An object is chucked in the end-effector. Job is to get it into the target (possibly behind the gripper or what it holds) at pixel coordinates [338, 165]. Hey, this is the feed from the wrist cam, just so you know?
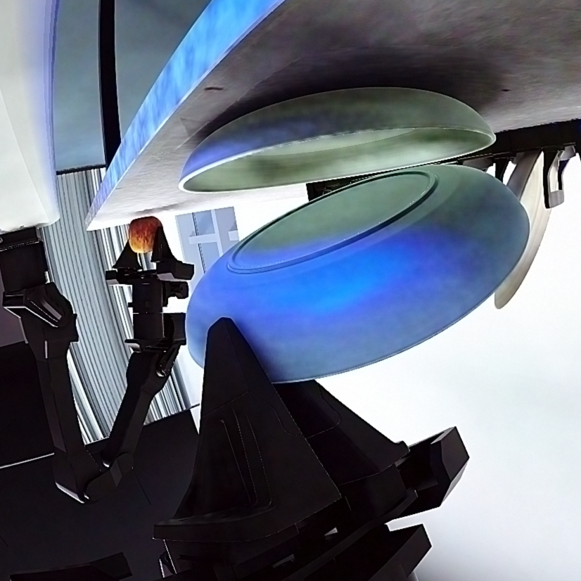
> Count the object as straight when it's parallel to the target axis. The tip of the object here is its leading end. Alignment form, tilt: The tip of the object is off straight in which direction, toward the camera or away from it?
The tip is off straight by 12° toward the camera.
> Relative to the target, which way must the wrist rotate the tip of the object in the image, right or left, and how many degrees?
Right, 14 degrees
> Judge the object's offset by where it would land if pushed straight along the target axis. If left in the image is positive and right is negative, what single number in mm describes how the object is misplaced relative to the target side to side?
+9.9 mm
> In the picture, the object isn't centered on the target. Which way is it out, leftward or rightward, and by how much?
Leftward, 9.9 mm
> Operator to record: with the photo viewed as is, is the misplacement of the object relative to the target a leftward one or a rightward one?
Leftward
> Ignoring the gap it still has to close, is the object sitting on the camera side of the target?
Yes
